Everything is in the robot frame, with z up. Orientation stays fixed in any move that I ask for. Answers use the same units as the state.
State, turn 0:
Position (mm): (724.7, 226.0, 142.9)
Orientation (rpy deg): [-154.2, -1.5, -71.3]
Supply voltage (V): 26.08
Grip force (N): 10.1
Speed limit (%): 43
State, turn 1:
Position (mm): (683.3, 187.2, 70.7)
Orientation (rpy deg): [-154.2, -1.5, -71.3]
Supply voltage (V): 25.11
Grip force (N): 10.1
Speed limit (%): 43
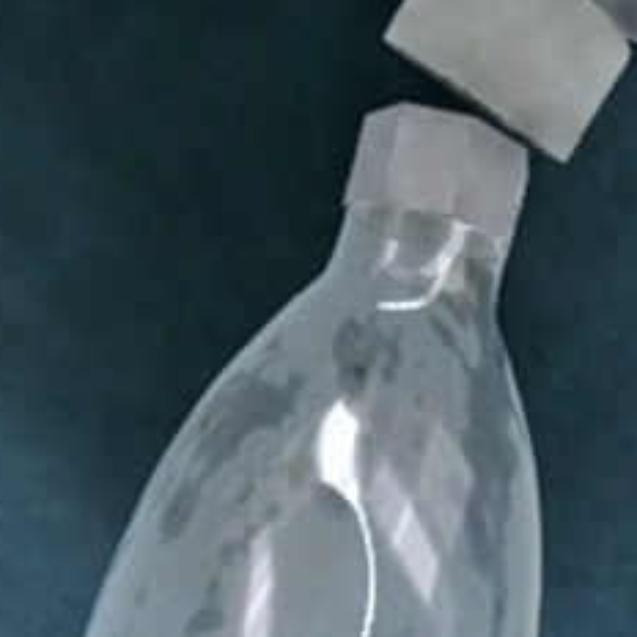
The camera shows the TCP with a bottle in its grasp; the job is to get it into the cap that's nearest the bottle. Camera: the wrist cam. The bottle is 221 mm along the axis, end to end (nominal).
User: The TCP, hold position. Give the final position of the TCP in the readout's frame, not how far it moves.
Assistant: (683.3, 187.2, 70.7)

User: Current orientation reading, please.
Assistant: [-154.2, -1.5, -71.3]

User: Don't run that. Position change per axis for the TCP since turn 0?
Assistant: (-41.4, -38.8, -72.2)
